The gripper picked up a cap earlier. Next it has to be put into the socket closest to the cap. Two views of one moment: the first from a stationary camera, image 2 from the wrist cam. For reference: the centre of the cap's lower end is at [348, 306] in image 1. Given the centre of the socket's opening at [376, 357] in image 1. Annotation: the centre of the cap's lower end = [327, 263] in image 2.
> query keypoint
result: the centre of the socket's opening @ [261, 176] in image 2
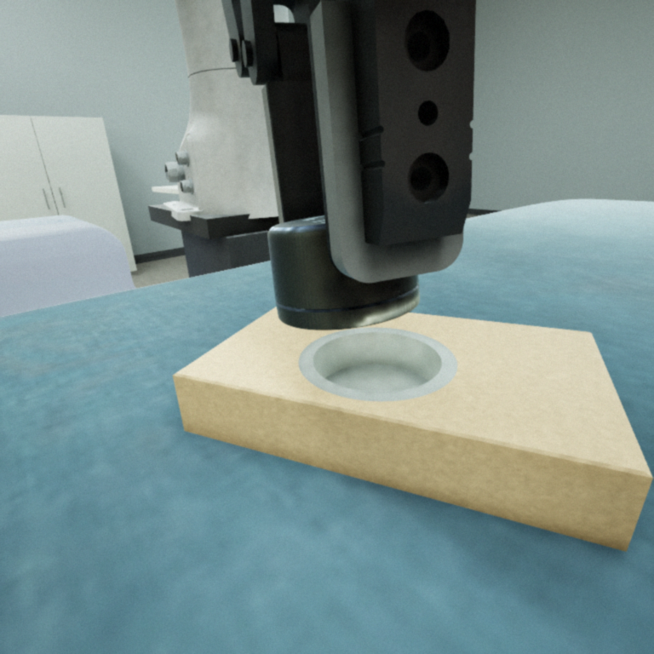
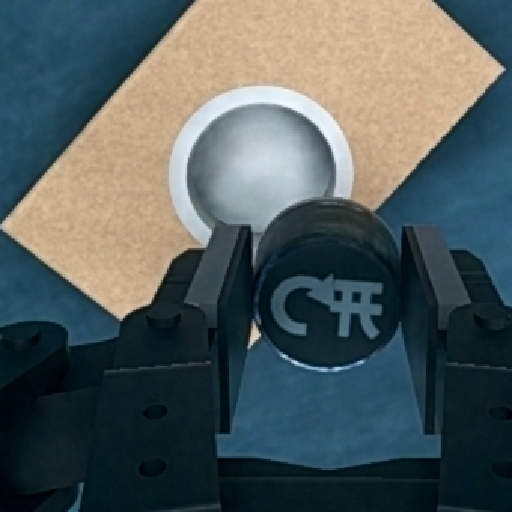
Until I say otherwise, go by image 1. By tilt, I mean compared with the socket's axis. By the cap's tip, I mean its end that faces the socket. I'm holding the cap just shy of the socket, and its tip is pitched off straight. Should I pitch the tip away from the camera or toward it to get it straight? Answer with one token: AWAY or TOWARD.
AWAY

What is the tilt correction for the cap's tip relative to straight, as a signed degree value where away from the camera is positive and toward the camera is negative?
+4°

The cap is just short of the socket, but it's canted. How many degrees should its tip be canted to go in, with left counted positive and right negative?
+6°

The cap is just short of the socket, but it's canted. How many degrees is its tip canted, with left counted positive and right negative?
-6°

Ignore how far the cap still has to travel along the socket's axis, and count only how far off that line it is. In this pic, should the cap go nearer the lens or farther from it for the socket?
Farther

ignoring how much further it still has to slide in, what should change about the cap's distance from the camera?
make it farther

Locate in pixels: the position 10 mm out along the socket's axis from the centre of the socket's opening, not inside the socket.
[376, 324]

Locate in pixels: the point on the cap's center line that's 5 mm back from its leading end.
[345, 284]

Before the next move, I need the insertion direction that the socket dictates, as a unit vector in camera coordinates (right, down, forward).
[0.04, 0.92, 0.39]

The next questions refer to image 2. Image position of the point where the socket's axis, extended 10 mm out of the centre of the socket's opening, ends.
[262, 188]

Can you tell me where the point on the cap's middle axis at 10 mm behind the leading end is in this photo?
[327, 285]

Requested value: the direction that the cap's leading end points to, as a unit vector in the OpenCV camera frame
[0.02, -0.25, 0.97]

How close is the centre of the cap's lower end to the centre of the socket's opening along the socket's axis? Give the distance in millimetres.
22 mm

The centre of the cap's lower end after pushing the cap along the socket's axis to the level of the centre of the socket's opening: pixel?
[319, 229]

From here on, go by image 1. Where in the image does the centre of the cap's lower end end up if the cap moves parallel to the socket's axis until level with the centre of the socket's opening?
[349, 391]

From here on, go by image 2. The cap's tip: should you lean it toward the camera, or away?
away

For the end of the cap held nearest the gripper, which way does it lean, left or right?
left

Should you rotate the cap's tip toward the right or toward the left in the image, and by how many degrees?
Toward the left, 6°
